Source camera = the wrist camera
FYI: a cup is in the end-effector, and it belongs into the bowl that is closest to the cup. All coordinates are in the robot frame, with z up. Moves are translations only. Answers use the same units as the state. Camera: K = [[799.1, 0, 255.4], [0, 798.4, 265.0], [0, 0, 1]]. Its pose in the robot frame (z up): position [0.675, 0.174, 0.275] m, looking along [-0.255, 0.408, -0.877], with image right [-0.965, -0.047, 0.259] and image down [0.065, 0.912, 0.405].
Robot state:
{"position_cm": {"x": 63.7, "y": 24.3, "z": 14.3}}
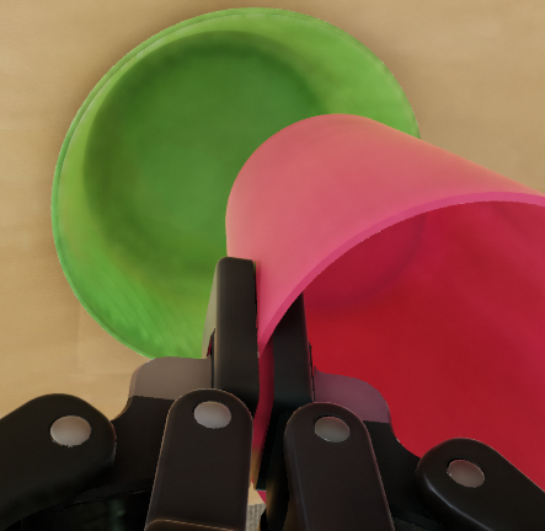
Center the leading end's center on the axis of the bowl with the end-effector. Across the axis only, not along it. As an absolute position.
{"x": 64.9, "y": 25.4, "z": 14.3}
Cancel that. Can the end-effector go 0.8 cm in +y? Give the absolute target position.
{"x": 63.7, "y": 25.1, "z": 14.3}
